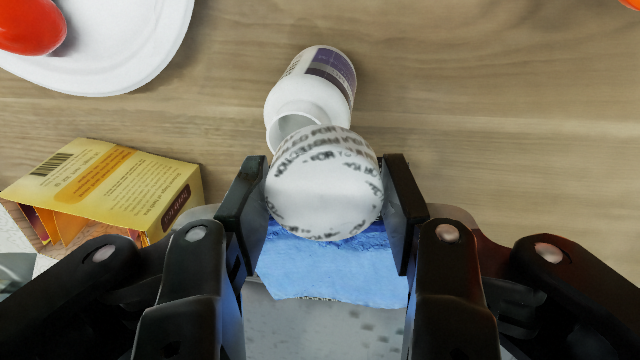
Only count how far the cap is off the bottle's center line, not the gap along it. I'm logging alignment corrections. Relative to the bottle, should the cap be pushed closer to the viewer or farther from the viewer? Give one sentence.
It should be pushed farther from the viewer.
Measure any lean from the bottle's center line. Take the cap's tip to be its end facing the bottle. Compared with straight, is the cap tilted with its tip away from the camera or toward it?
It's tilted with its tip away from the camera.
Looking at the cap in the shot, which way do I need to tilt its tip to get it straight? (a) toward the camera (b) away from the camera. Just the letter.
a
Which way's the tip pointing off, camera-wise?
Away from the camera.
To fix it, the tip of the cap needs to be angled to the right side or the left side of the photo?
It needs to be angled to the right side.
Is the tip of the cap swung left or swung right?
It's swung left.
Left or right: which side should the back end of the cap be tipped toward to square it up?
Left
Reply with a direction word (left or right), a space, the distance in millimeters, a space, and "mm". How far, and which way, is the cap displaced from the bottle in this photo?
right 14.7 mm
